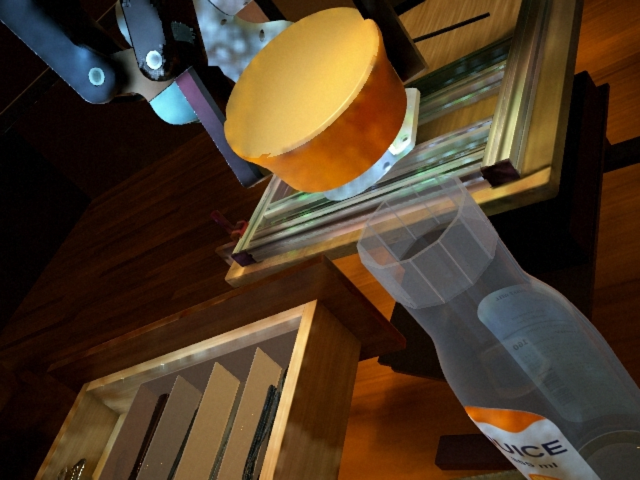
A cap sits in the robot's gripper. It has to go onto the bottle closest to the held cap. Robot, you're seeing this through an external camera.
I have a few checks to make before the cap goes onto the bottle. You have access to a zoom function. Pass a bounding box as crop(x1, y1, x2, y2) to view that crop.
crop(280, 40, 570, 330)
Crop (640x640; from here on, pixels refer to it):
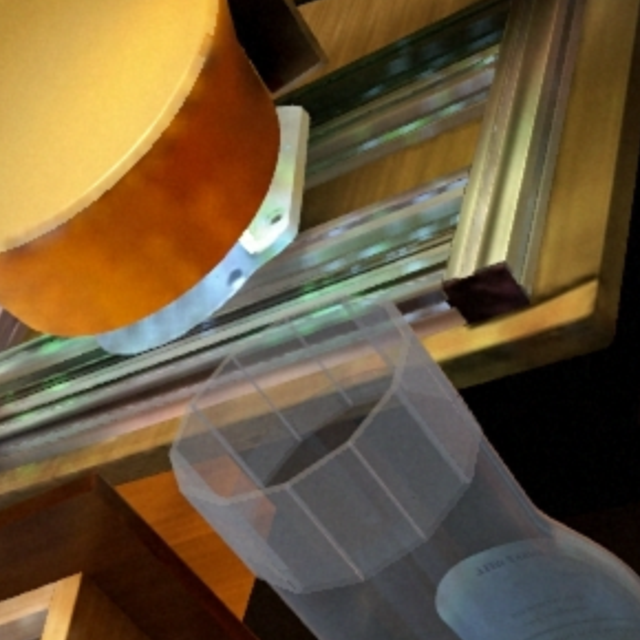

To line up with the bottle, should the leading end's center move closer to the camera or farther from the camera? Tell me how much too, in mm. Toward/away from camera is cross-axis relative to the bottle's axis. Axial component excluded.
closer, 3.4 mm

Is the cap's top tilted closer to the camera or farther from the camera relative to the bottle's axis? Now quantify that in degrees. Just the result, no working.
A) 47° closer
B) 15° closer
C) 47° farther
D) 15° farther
B

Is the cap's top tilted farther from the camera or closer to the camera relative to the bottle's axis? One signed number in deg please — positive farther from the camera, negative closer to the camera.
-15
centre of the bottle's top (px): (285, 394)
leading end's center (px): (132, 198)
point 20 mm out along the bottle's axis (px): (208, 297)
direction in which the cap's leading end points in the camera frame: [0.56, 0.49, 0.67]
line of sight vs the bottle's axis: 59°
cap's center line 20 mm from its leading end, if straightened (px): (42, 84)
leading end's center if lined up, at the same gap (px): (136, 207)
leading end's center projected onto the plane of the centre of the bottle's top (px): (280, 382)
